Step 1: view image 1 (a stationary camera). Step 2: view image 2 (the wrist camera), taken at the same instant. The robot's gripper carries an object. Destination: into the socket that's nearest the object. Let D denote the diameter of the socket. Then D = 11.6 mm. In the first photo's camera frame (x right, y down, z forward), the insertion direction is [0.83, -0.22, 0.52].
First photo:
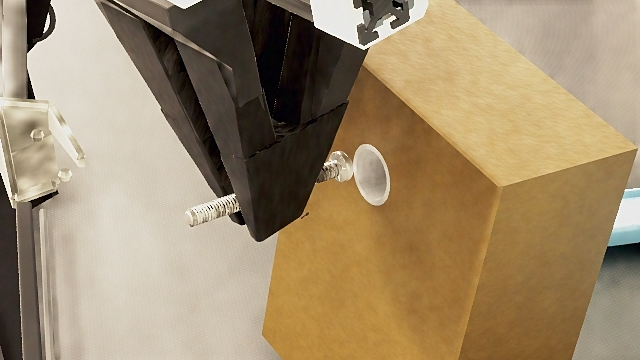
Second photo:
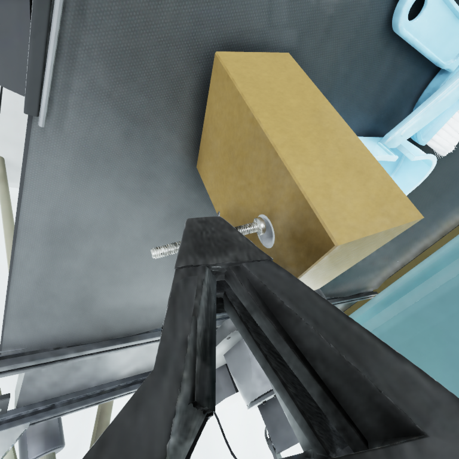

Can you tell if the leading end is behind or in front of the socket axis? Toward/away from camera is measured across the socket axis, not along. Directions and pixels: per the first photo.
Behind
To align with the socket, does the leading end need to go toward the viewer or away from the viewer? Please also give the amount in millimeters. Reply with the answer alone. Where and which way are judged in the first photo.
Toward, 4.5 mm
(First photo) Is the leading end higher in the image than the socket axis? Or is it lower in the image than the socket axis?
Higher
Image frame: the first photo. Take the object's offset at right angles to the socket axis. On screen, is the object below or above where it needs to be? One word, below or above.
above
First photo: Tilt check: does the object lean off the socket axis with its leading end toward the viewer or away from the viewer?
Away
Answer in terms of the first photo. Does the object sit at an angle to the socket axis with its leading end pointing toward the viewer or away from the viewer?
Away
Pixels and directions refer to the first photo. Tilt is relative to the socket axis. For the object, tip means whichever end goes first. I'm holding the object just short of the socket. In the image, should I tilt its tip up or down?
Down
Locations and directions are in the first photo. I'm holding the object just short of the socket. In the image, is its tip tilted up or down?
Up
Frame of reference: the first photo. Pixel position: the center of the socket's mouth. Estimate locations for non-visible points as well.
[371, 174]
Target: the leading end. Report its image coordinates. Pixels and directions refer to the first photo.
[347, 164]
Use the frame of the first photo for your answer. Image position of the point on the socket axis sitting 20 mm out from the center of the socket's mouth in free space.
[295, 194]
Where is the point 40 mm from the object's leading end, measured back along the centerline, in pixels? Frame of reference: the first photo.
[197, 215]
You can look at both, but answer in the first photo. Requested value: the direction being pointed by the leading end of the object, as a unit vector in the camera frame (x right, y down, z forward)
[0.79, -0.27, 0.54]
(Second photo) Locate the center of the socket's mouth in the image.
[264, 231]
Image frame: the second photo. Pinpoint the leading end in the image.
[263, 224]
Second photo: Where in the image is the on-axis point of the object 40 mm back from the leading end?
[159, 252]
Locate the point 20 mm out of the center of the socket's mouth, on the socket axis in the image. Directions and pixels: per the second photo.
[219, 243]
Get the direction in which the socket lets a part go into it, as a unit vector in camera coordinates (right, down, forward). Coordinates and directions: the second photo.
[0.90, -0.22, 0.37]
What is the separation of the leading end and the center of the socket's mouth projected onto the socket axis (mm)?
2.6 mm
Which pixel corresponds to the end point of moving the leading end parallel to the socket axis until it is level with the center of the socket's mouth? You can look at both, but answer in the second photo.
[269, 223]
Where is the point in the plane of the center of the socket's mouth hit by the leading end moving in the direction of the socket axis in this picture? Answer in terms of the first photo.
[356, 161]
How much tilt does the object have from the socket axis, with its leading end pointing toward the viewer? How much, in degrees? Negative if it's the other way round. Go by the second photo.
+4
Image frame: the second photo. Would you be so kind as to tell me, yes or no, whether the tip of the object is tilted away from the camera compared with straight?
No
